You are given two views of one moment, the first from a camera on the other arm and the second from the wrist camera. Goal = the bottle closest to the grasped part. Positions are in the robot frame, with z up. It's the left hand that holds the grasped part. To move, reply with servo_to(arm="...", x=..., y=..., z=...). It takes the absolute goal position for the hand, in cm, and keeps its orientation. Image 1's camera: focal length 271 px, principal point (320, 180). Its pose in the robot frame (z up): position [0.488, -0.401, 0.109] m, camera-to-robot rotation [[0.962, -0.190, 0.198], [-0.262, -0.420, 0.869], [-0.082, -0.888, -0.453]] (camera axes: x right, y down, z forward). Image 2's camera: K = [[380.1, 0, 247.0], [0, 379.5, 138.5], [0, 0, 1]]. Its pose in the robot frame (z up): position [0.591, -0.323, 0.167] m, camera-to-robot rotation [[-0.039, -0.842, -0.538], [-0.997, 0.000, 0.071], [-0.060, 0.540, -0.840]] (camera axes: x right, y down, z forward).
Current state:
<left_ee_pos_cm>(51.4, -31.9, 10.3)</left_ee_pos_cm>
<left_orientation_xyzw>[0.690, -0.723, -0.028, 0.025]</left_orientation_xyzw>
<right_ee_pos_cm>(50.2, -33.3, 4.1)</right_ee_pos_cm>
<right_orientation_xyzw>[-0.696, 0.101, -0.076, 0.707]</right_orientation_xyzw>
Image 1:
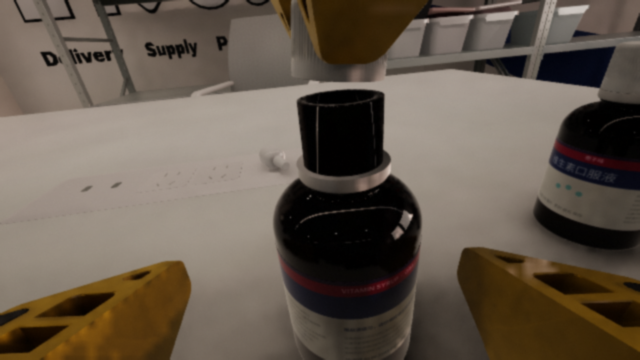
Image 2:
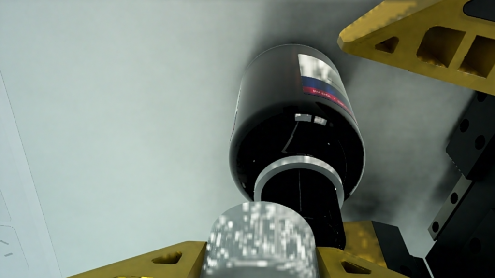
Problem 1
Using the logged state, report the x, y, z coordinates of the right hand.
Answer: (50.2, -33.3, 4.1)

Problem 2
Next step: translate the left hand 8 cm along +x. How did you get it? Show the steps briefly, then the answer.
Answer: Now at (51.4, -31.9, 10.3)
Move by (8.0, 0.0, 0.0)
x: 51.4 + 8.0 = 59.4
y: -31.9 + 0.0 = -31.9
z: 10.3 + 0.0 = 10.3
Final answer: servo_to(arm="left", x=59.4, y=-31.9, z=10.3)

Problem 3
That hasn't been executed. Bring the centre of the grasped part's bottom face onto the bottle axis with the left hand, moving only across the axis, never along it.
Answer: servo_to(arm="left", x=51.1, y=-33.0, z=10.3)
